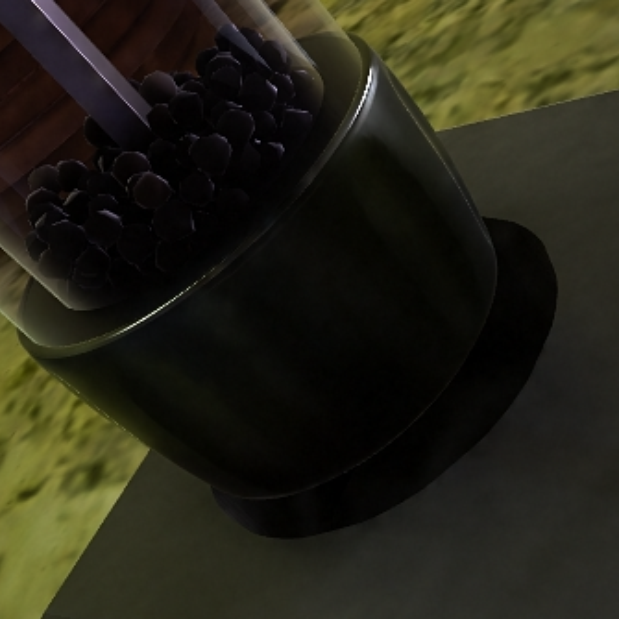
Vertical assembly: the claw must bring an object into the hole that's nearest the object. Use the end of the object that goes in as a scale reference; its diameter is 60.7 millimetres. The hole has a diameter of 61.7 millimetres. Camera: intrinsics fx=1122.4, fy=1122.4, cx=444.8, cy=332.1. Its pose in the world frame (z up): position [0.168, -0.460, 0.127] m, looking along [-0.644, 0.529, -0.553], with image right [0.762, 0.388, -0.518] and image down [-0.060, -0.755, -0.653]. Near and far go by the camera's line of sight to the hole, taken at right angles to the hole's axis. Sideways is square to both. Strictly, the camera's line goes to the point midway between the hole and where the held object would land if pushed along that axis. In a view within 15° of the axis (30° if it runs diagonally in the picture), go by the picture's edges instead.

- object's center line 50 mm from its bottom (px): (111, 100)
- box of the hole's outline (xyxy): [209, 216, 556, 537]

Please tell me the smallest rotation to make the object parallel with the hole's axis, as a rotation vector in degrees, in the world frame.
[0, 2, 0]

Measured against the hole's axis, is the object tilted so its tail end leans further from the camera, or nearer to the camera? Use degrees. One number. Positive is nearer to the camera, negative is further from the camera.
-1
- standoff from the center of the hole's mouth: 3.1 mm

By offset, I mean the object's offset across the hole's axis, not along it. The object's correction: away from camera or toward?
Toward the camera.

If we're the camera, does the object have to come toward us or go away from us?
toward us
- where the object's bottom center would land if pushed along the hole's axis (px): (359, 366)
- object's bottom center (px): (347, 353)

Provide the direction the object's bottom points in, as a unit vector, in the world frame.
[0.04, 0.01, -1.00]
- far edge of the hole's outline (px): (309, 291)

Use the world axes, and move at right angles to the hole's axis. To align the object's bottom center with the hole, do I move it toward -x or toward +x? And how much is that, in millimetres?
+x, 2.6 mm

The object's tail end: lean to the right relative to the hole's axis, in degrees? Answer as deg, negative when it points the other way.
-2

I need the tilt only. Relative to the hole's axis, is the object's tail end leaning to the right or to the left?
left
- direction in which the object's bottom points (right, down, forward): [0.55, 0.64, 0.53]
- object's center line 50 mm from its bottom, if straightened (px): (120, 95)

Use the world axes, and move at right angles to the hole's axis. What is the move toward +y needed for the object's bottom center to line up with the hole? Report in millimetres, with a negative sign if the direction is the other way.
0.6
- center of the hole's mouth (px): (373, 362)
